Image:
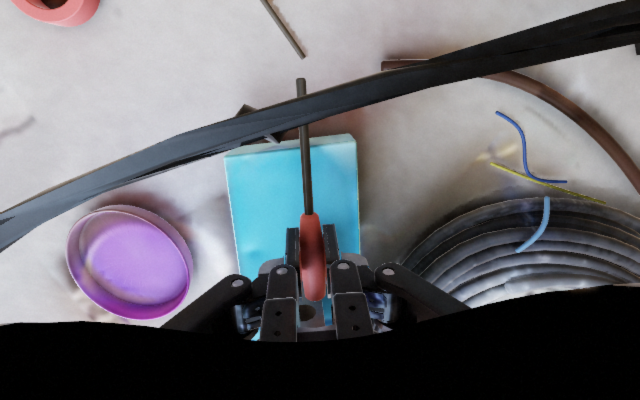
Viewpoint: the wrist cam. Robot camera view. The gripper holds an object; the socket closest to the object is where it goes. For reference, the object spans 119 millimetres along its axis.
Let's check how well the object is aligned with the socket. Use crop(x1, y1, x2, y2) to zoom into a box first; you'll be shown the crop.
crop(250, 170, 410, 330)
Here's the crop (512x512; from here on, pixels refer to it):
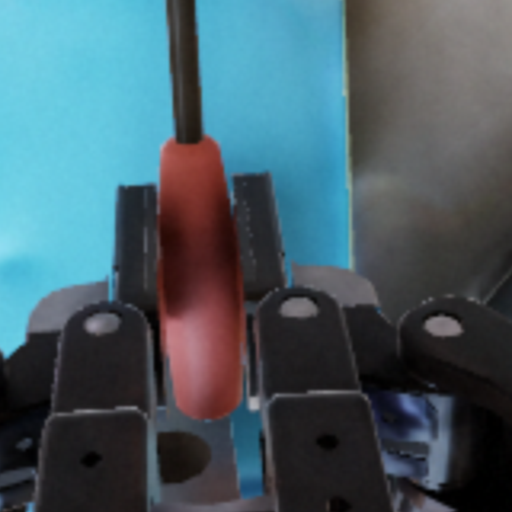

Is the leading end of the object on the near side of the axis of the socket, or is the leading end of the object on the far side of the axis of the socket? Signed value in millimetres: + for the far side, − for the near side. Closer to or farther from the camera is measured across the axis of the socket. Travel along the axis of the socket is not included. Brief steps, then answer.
Leading end at (209, 407), socket at (169, 457)
Gap along the axis ≈ 7.5 mm
Pushed straight in, it lands at (211, 442)
Its miss has a component of 9.8 px to the far side
Scale that way ≈ 3.45 px/mm
Offset = 9.8 / 3.45 = 2.8 mm
=> +2.8

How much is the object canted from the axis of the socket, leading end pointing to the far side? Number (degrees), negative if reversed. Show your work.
Leading end at (209, 407)
50 mm back along its center line: (191, 145)
If it were straight, that would be at (189, 147)
The difference has a component of 1.5 px to the far side
At about 2.23 px/mm, that's 1.5 / 2.23 = 0.7 mm
Its tail end leans asin(0.7 / 50) = 1° that way, so its leading end points to the near side
=> -1
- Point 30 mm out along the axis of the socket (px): (156, 308)
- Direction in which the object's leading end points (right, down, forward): [0.06, 0.95, 0.31]
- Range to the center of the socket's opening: 21.0 cm
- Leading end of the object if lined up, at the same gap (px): (166, 421)
